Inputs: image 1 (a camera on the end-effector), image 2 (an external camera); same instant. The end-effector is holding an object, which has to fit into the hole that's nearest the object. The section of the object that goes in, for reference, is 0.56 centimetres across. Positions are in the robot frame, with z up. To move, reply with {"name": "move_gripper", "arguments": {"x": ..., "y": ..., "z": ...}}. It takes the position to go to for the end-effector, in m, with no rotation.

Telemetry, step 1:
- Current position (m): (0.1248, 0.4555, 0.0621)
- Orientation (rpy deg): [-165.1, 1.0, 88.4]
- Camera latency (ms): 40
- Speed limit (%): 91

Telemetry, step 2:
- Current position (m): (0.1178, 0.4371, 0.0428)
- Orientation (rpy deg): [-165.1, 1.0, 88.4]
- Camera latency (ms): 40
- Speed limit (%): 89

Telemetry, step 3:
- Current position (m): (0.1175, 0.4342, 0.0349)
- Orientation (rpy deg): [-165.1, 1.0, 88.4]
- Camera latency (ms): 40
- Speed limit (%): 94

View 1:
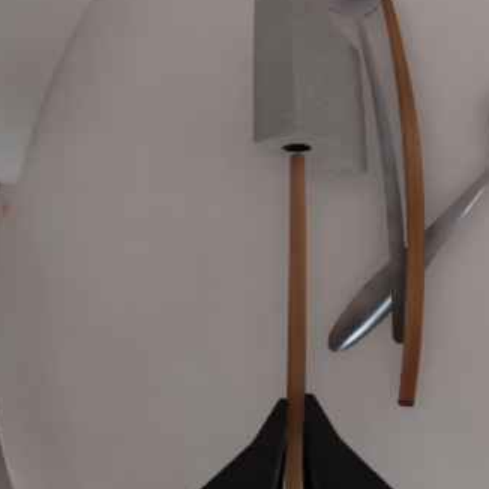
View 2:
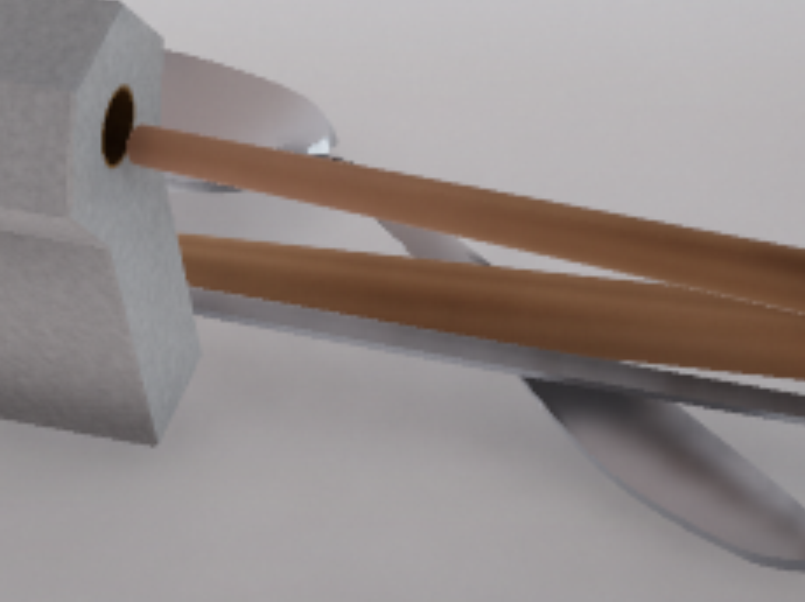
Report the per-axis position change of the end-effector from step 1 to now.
(-0.0073, -0.0213, -0.0272)
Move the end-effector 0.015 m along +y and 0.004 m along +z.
{"name": "move_gripper", "arguments": {"x": 0.1175, "y": 0.4492, "z": 0.0389}}
